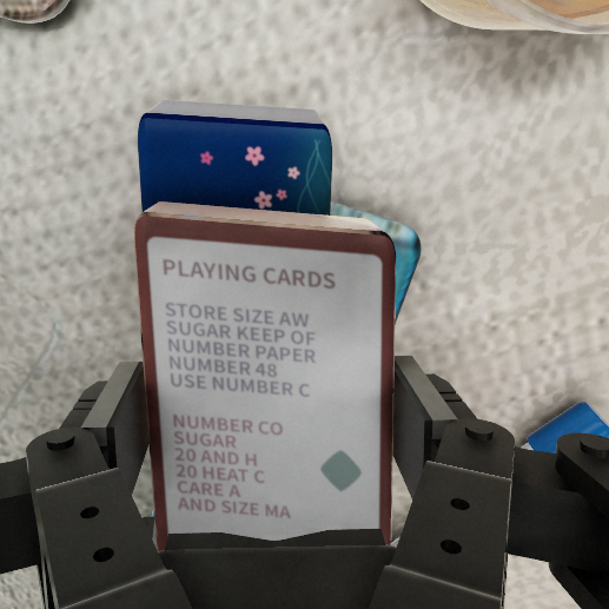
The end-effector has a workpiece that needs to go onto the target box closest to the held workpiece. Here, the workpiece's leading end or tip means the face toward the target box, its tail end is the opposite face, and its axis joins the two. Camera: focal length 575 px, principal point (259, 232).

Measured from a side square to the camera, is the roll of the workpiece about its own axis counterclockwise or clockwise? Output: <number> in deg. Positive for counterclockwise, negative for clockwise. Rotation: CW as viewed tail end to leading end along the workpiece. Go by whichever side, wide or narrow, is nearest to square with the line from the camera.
-1.4
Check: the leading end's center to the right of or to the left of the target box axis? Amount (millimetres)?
8.6 mm right
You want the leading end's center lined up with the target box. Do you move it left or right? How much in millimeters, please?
8.6 mm left
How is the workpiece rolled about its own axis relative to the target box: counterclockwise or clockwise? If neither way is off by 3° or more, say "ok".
ok
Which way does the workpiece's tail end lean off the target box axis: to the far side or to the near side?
Near side
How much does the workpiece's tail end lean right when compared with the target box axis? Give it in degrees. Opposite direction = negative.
0.6
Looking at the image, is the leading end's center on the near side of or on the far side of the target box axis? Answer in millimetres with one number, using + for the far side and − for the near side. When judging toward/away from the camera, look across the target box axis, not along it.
-5.0
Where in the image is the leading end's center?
(266, 413)
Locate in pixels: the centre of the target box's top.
(237, 396)
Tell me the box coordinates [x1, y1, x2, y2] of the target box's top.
[136, 121, 329, 596]
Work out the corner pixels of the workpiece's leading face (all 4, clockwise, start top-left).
(150, 204), (379, 203), (368, 600), (165, 602)
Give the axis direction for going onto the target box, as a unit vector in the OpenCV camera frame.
[0.02, -0.33, 0.94]
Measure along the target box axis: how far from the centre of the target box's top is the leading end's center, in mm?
14.1 mm
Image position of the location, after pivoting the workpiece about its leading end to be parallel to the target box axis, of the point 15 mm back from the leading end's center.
(265, 449)
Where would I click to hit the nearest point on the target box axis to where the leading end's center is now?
(235, 426)
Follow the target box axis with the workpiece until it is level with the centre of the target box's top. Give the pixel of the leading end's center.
(266, 384)
